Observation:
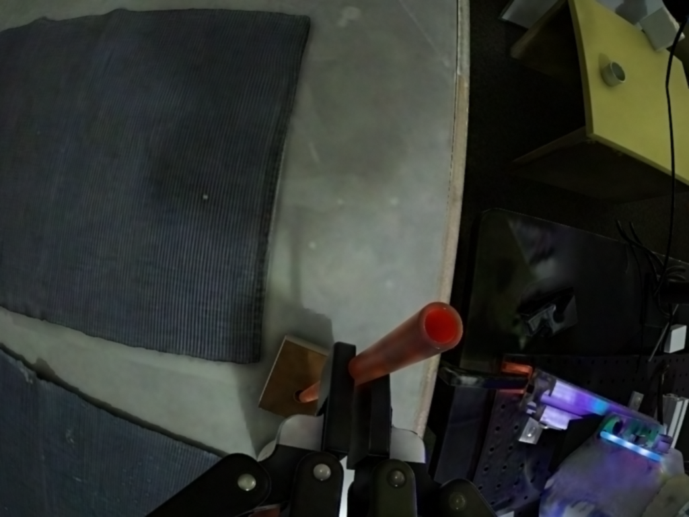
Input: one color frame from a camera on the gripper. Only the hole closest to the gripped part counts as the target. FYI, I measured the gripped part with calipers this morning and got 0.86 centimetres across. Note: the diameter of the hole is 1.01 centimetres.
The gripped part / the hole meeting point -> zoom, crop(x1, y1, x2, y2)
crop(260, 350, 360, 450)
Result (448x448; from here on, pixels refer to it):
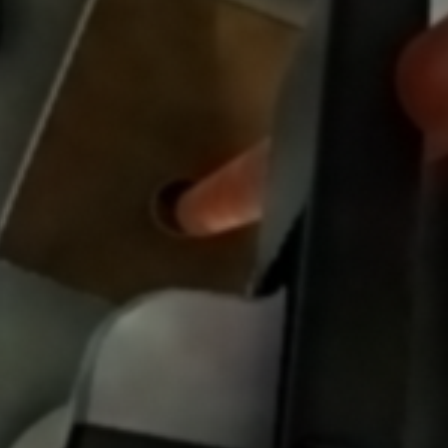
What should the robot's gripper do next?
Tilt the gripped part's back end 6° left and 23° to the far side, pivoting on its leading end. Shift the gripped part 3 mm left. Then push it straight in.
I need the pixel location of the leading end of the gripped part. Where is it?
(200, 211)
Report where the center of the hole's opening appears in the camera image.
(183, 206)
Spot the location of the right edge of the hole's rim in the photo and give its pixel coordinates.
(213, 206)
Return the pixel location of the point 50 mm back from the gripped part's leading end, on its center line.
(236, 194)
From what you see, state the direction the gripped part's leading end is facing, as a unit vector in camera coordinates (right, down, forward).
[-0.21, 0.42, 0.88]
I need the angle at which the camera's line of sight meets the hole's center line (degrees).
21°
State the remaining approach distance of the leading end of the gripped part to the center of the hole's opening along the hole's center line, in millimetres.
2 mm
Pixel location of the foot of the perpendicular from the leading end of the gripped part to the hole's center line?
(183, 210)
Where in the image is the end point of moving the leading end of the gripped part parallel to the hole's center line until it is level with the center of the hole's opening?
(200, 208)
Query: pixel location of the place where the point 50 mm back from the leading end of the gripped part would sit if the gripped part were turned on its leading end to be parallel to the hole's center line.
(207, 333)
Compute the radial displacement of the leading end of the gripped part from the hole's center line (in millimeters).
3 mm
